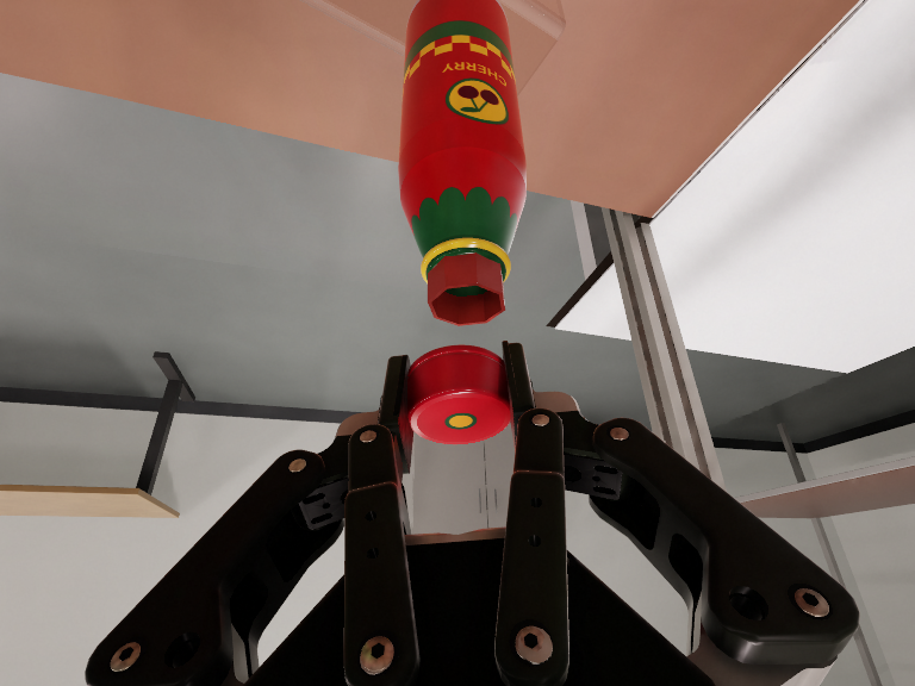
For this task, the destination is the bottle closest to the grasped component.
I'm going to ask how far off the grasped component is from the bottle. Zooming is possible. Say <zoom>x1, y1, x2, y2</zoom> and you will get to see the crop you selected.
<zoom>350, 240, 600, 490</zoom>
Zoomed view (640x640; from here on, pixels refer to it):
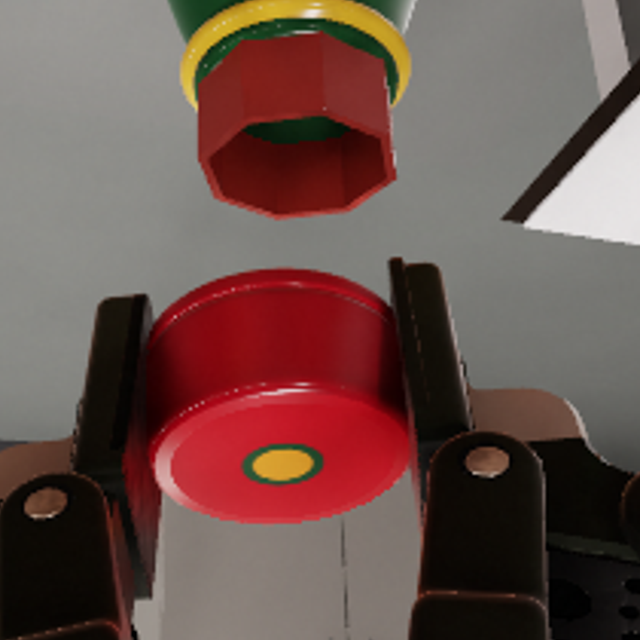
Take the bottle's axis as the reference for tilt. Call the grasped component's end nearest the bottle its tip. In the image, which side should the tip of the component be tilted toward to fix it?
Right
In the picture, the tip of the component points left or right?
left
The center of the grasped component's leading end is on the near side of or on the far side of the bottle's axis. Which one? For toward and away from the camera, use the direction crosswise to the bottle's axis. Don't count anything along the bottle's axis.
far side
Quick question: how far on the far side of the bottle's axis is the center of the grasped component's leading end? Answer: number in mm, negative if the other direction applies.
2
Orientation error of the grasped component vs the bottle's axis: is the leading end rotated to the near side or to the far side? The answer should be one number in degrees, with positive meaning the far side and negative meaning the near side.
11
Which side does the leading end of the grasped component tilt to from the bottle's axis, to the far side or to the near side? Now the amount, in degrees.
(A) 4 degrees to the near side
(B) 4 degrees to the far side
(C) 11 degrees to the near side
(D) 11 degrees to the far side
D
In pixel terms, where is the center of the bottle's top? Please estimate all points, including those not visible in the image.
[298, 168]
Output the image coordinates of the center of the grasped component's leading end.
[274, 345]
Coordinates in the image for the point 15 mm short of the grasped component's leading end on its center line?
[281, 439]
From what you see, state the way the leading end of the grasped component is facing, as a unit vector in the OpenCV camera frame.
[-0.06, -0.77, 0.64]
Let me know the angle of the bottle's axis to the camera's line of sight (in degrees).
57 degrees
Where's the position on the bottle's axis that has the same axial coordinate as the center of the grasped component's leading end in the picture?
[305, 339]
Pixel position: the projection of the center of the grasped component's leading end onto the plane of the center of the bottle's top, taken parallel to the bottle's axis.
[270, 175]
